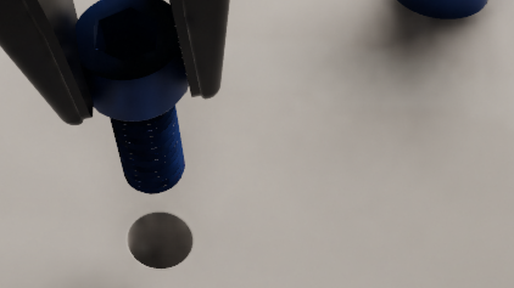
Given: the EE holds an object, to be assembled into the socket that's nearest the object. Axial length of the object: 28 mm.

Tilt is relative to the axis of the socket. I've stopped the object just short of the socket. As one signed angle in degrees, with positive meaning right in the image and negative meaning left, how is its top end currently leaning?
-5°
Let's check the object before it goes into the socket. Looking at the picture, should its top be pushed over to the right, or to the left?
Right
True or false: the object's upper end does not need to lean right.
false
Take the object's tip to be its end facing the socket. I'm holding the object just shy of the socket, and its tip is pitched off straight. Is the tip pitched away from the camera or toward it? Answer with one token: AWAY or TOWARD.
AWAY
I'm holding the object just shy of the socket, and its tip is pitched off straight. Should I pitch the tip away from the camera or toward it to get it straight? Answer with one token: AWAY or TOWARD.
TOWARD
